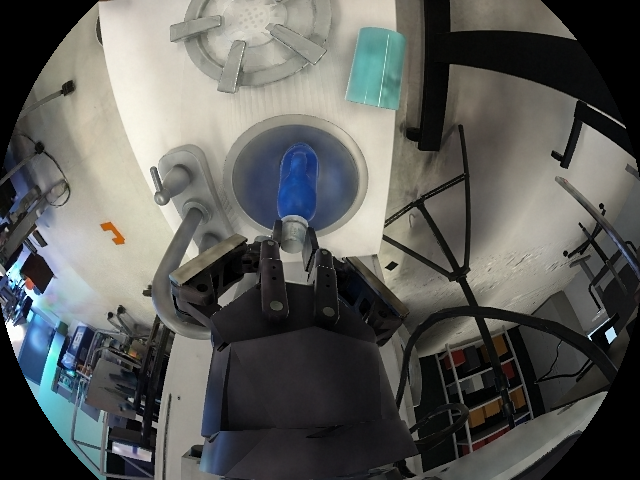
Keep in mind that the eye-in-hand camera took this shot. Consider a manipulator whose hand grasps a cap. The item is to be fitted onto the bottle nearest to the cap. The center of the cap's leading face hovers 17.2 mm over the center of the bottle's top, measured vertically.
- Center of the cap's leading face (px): (293, 225)
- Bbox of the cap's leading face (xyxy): [279, 214, 308, 234]
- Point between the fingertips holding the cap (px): (291, 233)
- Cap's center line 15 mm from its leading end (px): (292, 238)
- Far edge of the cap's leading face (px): (293, 234)
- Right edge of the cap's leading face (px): (308, 226)
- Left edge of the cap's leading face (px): (279, 224)
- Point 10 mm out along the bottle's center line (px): (296, 219)
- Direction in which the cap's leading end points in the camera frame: [-0.01, -0.77, 0.64]
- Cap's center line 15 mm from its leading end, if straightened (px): (293, 236)
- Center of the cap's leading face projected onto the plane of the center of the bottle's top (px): (294, 213)
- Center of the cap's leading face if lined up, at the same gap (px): (295, 225)
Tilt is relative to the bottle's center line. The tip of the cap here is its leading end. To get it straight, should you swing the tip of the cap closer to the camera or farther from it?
farther
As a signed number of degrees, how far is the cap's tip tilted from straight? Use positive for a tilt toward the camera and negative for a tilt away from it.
+7°
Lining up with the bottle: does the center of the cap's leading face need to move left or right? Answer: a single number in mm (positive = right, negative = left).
2
